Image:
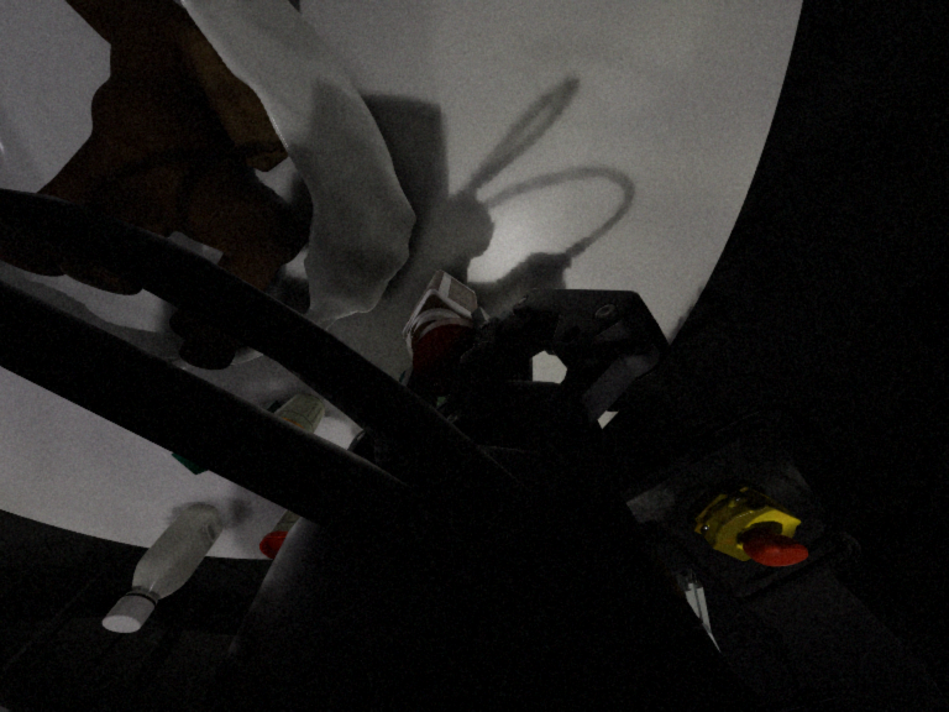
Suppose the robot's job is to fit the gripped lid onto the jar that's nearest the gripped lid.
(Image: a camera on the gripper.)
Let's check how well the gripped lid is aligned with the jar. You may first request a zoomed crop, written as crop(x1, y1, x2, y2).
crop(370, 260, 520, 410)
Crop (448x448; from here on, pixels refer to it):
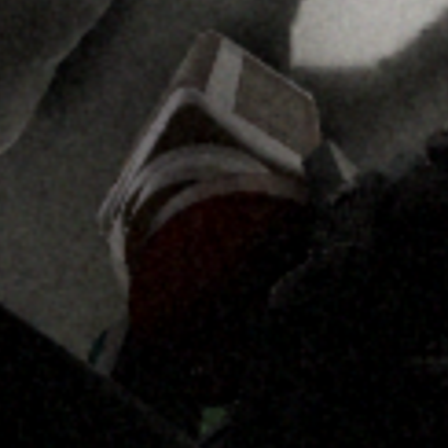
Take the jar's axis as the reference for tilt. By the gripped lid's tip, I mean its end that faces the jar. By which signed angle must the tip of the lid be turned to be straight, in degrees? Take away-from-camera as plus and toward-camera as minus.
-4.0°
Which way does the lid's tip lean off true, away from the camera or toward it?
Away
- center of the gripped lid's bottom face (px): (248,279)
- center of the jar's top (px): (201,254)
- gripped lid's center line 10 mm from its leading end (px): (247,299)
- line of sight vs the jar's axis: 24.5°
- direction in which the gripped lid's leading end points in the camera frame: [-0.05, -0.38, 0.92]
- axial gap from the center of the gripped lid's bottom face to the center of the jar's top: 10.7 mm
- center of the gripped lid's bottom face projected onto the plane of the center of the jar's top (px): (249,257)
